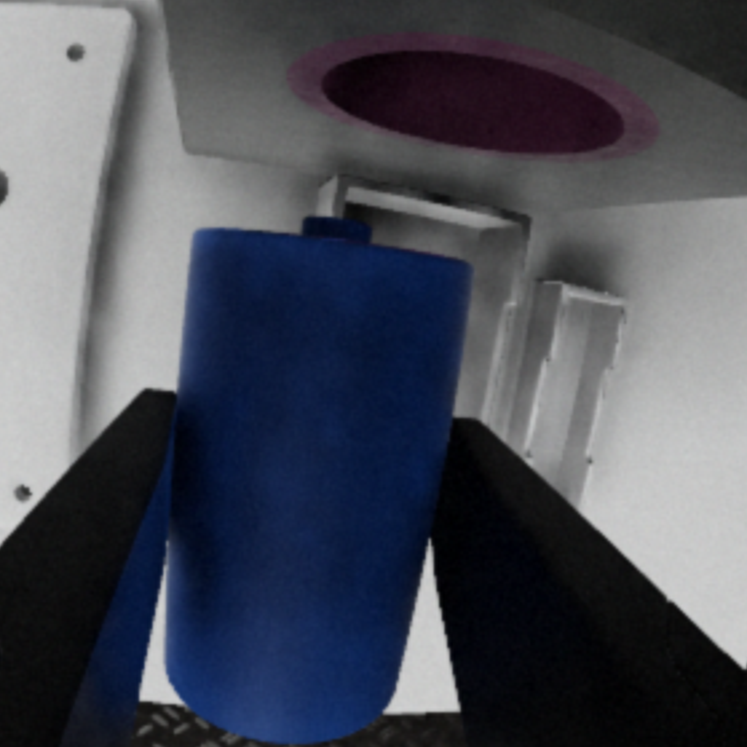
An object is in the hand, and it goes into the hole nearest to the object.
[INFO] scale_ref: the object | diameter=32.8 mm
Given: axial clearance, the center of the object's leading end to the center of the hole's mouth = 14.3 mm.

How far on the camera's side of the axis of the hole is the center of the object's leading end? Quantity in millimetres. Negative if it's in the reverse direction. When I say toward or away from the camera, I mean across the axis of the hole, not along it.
-4
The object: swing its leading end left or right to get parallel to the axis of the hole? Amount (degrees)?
right, 1 degree
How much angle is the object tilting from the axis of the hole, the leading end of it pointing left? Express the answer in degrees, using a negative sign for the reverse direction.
1
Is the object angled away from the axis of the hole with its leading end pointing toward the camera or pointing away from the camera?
toward
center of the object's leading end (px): (337, 220)
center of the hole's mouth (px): (471, 111)
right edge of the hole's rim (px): (615, 143)
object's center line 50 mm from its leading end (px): (288, 606)
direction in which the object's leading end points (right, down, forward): [0.12, -0.98, -0.18]
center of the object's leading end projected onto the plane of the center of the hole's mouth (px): (355, 103)
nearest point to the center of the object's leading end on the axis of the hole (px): (454, 235)
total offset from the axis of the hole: 14 mm
